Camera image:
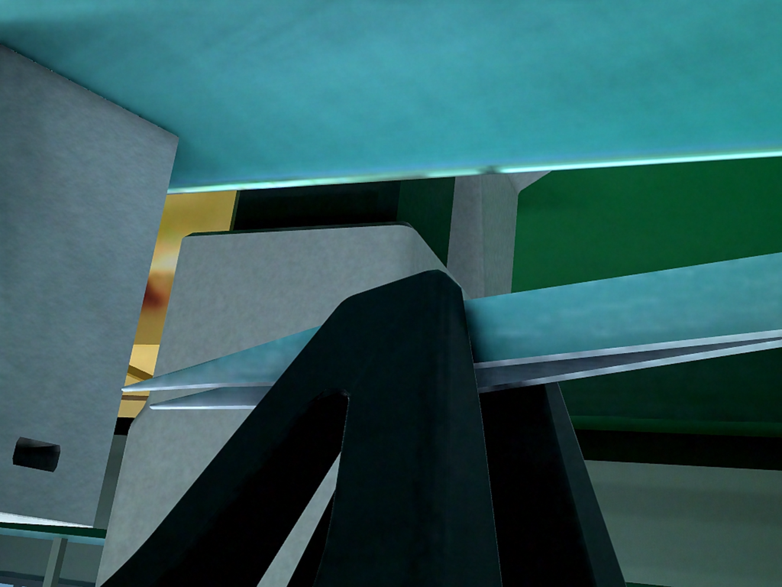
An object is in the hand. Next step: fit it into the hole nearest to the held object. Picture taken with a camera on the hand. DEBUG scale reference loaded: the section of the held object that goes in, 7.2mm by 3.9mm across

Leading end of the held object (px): [138, 398]
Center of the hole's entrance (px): [37, 454]
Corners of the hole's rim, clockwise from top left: [18, 436], [61, 445], [55, 472], [10, 464]
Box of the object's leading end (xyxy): [120, 385, 155, 410]
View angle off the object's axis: 30.6°
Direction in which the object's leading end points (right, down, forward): [-0.72, 0.16, 0.67]
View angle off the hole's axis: 24.9°
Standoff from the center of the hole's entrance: 34.1 mm
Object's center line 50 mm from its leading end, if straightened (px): [385, 366]
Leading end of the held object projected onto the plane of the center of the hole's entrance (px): [32, 411]
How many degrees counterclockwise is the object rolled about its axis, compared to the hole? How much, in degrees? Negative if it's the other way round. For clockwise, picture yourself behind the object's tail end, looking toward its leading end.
-15.6
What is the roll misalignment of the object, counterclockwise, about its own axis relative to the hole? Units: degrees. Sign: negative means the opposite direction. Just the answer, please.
-15.6
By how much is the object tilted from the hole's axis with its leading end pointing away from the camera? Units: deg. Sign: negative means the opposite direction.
0.4
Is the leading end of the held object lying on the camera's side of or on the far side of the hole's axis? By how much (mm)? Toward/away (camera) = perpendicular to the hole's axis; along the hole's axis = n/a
Camera's side, 0.4 mm
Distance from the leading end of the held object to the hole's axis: 7.4 mm
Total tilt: 0.8°
